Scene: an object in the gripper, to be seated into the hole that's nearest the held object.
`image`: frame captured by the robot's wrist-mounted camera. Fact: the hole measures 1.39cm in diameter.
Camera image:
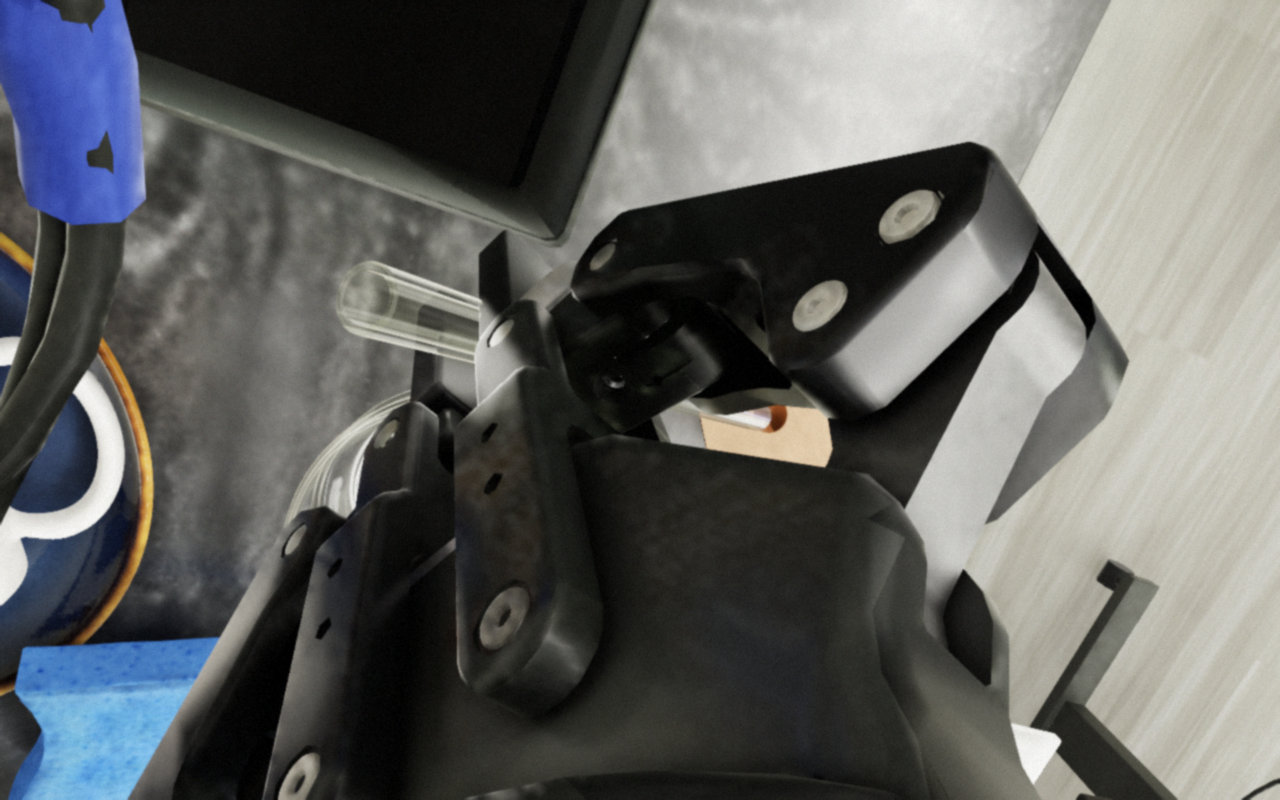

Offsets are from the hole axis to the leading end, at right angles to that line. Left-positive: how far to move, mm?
2.7 mm
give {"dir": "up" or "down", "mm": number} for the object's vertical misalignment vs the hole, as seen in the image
{"dir": "down", "mm": 2.6}
